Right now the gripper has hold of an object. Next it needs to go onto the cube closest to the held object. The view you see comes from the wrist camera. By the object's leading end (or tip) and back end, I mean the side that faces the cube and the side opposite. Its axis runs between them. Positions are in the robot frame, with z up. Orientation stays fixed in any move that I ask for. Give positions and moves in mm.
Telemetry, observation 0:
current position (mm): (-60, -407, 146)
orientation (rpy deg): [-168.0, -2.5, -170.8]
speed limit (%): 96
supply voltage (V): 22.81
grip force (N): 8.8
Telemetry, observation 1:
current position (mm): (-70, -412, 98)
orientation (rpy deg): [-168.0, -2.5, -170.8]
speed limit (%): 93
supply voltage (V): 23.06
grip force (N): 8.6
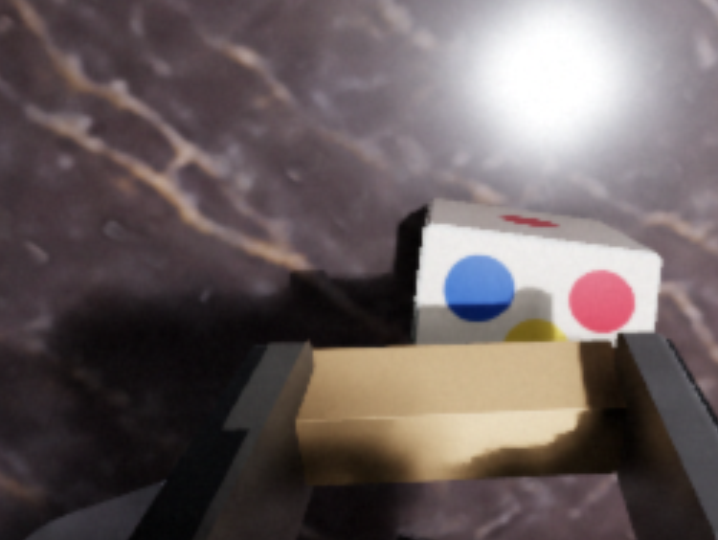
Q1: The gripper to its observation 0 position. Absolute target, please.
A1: (-60, -407, 146)

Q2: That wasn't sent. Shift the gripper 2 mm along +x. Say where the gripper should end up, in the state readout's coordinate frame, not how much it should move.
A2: (-68, -412, 98)
